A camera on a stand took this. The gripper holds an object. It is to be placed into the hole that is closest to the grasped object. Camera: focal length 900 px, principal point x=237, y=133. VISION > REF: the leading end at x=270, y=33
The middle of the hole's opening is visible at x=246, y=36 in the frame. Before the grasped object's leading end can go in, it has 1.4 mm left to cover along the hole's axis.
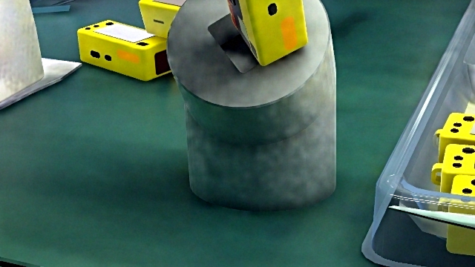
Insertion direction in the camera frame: [0.17, 0.47, 0.87]
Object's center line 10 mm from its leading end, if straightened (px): x=266, y=18
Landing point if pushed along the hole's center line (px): x=270, y=35
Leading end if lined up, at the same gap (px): x=246, y=34

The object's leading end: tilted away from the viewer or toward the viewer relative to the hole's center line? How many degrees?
0°

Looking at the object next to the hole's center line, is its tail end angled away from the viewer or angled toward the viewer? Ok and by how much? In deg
0°

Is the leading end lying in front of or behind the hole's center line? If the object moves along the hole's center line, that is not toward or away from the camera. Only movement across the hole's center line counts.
In front

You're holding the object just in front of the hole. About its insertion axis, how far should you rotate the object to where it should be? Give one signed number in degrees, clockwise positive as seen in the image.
-5°

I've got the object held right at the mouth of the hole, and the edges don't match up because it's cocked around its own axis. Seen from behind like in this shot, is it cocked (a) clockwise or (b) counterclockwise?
a

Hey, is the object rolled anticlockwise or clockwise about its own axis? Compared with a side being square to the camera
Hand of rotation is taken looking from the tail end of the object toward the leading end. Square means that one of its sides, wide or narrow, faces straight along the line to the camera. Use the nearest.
Anticlockwise
